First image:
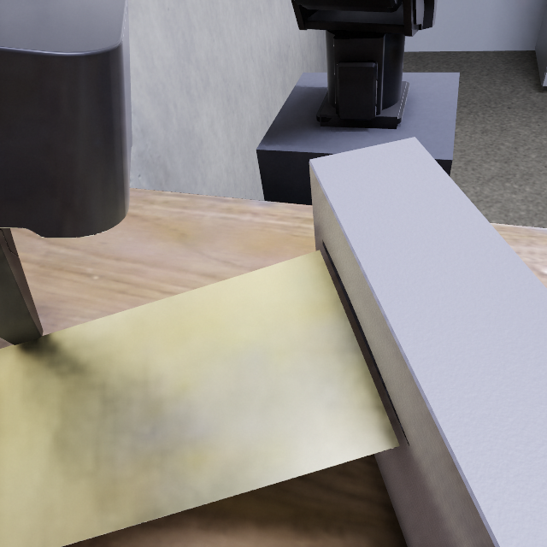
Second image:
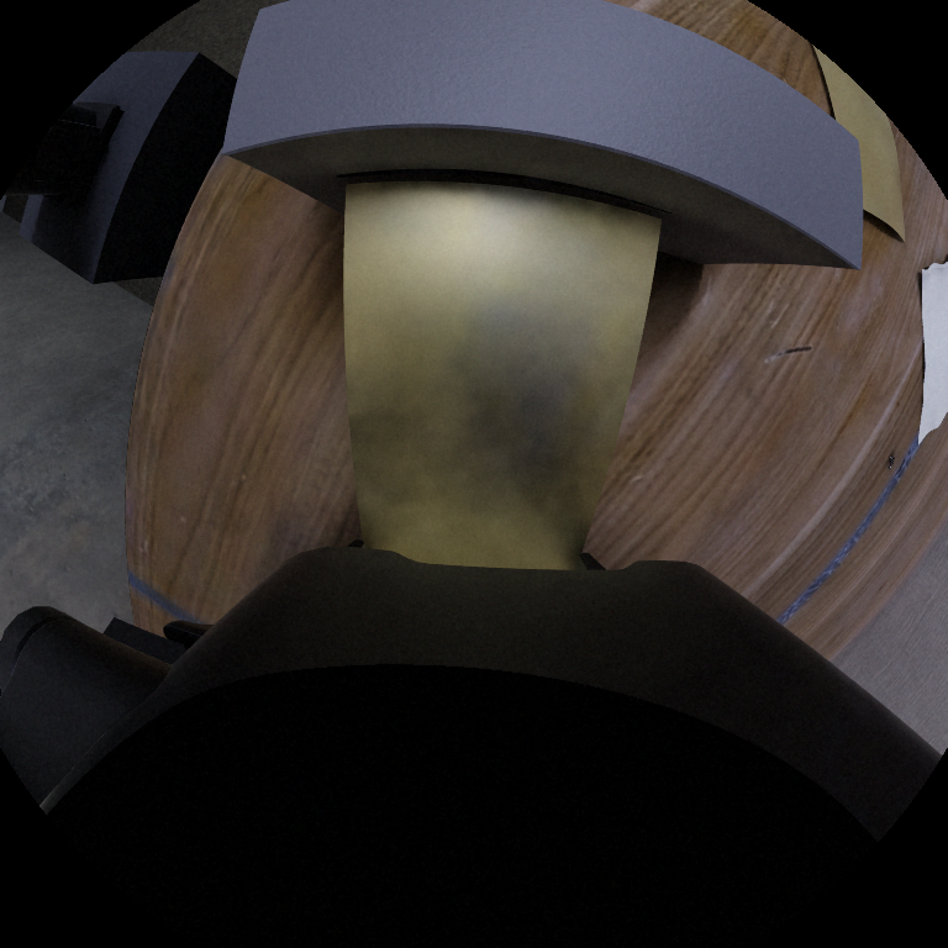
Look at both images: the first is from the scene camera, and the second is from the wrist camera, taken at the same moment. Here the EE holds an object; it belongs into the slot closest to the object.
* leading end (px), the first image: [352, 328]
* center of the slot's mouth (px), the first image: [357, 321]
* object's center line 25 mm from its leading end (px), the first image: [279, 351]
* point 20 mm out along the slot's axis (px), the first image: [297, 335]
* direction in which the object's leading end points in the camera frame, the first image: [0.96, -0.29, -0.02]
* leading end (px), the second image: [510, 186]
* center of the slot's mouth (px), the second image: [510, 176]
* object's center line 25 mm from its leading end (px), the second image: [501, 281]
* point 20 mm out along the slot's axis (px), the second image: [503, 253]
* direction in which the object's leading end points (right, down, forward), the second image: [0.08, -0.84, -0.54]
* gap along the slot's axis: 1.8 mm
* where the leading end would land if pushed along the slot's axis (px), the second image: [510, 180]
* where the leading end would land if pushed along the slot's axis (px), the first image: [357, 327]
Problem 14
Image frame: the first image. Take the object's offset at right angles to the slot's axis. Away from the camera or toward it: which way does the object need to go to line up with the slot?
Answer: toward
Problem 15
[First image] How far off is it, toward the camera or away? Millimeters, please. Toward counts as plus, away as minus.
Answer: -2.3 mm
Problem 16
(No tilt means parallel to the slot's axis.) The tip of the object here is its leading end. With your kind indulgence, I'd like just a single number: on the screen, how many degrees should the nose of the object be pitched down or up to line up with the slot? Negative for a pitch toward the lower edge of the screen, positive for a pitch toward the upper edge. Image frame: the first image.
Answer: -4°
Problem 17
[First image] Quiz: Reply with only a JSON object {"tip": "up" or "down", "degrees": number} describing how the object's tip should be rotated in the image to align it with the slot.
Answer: {"tip": "down", "degrees": 4}
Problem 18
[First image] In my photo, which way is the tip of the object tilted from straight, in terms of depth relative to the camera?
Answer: Toward the camera
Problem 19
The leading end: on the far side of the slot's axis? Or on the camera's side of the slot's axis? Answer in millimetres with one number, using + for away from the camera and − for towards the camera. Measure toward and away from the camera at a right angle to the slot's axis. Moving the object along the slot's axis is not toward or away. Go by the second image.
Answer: +3.1
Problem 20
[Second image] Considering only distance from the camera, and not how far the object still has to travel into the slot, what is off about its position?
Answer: It is too far from the camera
